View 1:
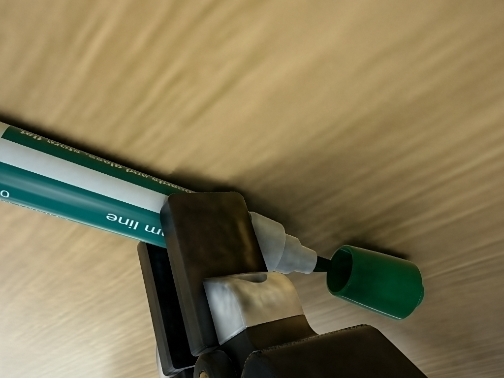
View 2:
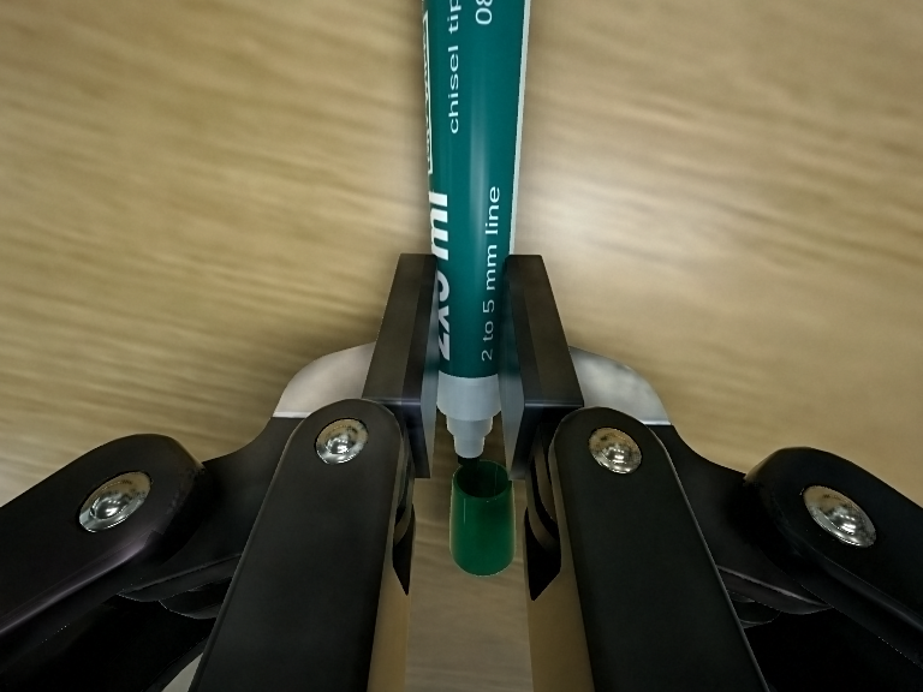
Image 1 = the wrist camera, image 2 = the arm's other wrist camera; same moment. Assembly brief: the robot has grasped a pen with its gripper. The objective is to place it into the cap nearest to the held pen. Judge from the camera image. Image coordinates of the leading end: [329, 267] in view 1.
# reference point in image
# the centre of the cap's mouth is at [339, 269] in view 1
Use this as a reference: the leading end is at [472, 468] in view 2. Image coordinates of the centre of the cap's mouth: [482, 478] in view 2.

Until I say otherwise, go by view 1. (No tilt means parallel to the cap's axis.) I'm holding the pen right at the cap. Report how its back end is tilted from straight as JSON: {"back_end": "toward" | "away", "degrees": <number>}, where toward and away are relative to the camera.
{"back_end": "toward", "degrees": 2}

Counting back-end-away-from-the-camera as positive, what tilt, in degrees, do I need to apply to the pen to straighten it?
2 degrees

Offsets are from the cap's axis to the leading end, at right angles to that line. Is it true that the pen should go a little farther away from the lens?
No
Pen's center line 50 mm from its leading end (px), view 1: [173, 216]
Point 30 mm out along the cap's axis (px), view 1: [248, 240]
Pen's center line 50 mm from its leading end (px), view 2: [476, 276]
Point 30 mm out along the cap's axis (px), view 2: [482, 372]
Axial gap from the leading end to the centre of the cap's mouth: 1.9 mm
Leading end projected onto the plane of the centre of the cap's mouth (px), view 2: [472, 474]
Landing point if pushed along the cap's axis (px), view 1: [334, 268]
